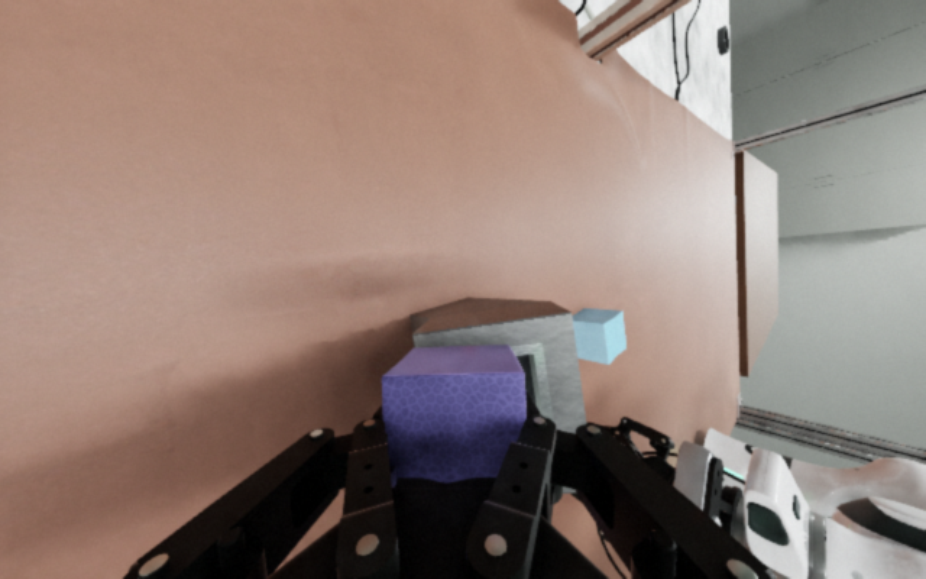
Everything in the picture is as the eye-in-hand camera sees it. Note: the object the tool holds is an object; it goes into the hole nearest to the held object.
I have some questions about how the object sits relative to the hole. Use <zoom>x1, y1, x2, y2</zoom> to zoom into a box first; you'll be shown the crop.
<zoom>360, 240, 640, 520</zoom>
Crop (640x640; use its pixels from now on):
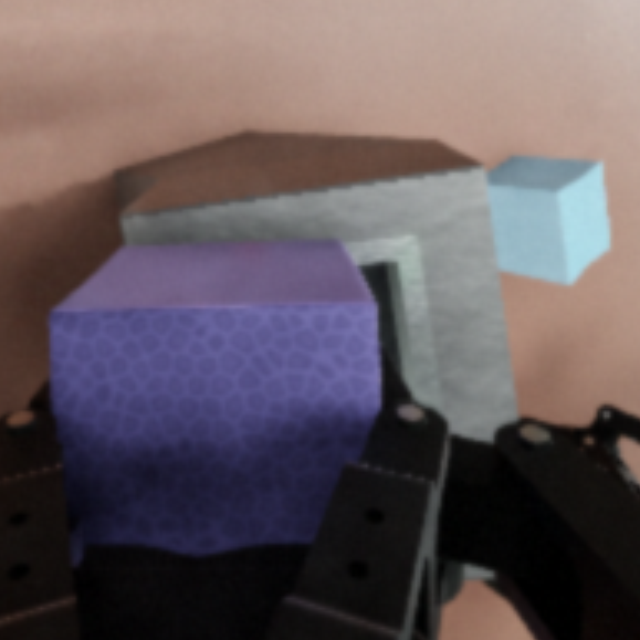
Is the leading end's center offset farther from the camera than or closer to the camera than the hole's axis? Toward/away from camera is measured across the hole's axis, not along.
Closer
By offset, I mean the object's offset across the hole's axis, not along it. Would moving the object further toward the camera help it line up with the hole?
No
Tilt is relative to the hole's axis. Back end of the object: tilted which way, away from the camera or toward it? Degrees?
Toward the camera, 5°
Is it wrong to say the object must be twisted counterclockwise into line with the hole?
No
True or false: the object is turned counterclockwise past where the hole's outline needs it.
False
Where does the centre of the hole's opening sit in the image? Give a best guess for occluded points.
(300, 385)
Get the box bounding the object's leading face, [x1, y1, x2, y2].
[119, 237, 351, 470]
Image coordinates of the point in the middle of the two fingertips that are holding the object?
(230, 355)
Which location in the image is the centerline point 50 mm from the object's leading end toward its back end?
(221, 447)
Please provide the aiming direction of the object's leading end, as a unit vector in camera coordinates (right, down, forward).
[0.05, 0.02, 1.00]
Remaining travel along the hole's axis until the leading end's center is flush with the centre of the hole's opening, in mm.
4.4 mm
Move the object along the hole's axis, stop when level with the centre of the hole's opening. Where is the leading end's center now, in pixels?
(236, 347)
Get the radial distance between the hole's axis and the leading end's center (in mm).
20.4 mm
